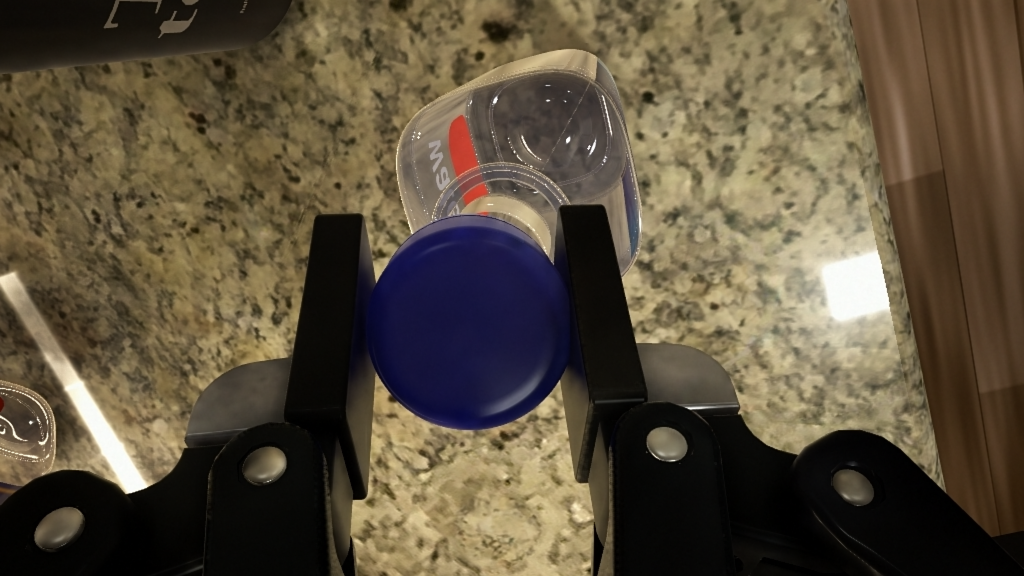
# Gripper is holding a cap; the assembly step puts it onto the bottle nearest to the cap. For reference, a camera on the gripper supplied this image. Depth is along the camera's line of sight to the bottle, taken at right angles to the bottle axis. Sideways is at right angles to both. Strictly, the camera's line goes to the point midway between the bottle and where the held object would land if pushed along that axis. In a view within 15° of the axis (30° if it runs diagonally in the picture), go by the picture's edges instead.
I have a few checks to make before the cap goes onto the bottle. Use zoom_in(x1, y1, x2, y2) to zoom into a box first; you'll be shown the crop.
zoom_in(310, 130, 660, 480)
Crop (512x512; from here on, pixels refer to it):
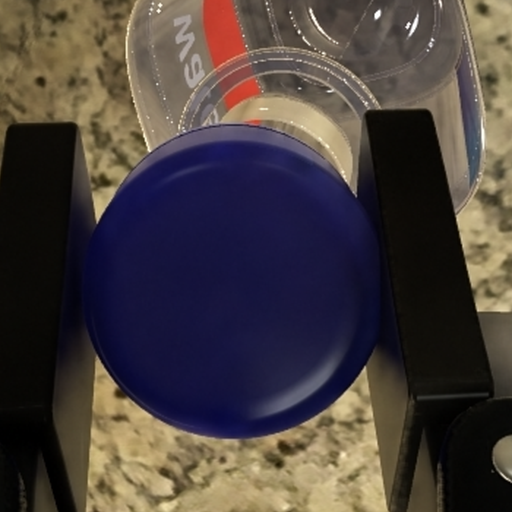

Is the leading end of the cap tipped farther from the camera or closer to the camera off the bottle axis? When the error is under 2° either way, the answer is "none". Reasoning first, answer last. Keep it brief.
If it were straight, the cap would be seen about 25° from end-on
It's seen about 11° from end-on
Its back end leans 25 - 11 = 14° closer to the camera, so its leading end points farther from the camera
So: farther

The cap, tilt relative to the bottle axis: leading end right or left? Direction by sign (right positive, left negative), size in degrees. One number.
-5

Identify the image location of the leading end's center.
[234, 253]

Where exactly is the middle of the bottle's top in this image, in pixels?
[265, 197]

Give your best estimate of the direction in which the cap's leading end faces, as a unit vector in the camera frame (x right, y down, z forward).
[-0.06, -0.17, 0.98]

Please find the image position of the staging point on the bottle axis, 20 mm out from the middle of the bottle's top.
[240, 253]

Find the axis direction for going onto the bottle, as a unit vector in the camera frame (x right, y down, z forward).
[0.12, -0.36, 0.93]

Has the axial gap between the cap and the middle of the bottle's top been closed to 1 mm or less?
no

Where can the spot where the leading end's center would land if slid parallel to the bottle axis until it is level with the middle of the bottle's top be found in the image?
[260, 194]

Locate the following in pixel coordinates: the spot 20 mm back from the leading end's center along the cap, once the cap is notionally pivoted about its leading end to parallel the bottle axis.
[200, 329]

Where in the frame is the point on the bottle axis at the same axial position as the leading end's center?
[239, 255]
